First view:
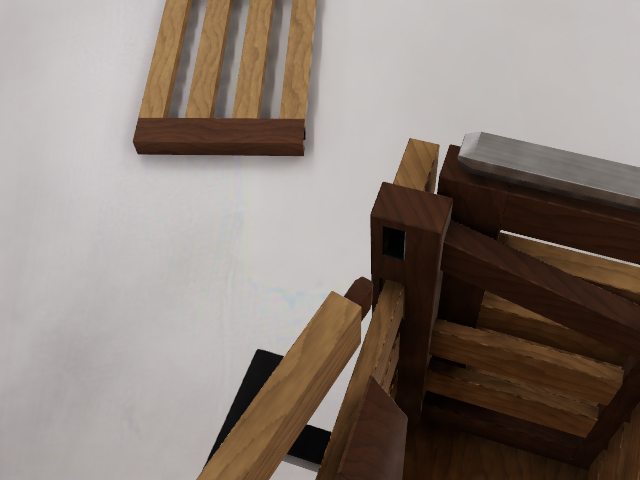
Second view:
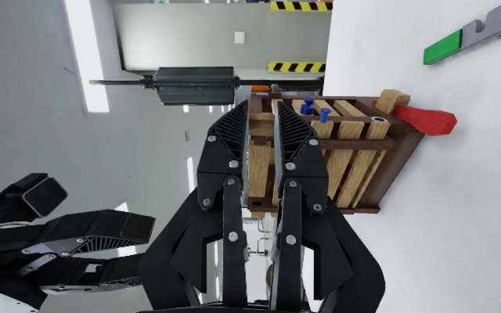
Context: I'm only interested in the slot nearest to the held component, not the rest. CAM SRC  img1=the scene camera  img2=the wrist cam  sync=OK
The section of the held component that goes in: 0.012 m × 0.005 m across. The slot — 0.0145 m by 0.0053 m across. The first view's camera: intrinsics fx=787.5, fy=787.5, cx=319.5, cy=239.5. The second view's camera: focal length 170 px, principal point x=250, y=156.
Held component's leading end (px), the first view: x=367, y=287
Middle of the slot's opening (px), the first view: x=394, y=244
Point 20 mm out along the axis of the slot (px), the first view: x=372, y=305
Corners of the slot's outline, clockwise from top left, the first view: x=384, y=227, x=404, y=232, x=403, y=260, x=383, y=255
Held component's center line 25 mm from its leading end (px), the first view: x=316, y=361
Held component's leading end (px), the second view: x=256, y=197
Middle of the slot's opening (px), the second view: x=257, y=203
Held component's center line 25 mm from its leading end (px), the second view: x=257, y=188
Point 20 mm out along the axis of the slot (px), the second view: x=258, y=194
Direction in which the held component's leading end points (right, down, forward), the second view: [0.00, 0.66, 0.76]
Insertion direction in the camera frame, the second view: [-0.01, 0.82, 0.58]
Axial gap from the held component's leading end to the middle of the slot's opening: 16 mm
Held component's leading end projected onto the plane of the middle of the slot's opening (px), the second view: x=256, y=204
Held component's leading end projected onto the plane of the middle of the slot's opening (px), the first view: x=385, y=238
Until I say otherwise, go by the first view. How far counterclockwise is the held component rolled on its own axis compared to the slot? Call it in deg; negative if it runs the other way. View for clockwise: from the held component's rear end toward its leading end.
-1
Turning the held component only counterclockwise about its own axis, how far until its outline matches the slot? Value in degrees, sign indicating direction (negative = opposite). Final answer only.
1
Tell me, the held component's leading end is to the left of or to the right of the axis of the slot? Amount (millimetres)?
3 mm left
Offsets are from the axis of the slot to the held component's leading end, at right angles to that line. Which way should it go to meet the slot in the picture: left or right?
Right
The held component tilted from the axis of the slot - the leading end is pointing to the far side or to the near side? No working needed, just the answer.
Near side
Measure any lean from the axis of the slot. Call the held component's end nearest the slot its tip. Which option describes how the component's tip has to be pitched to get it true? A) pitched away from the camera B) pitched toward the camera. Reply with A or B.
A
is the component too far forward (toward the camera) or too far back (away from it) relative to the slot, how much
too far forward, 2 mm
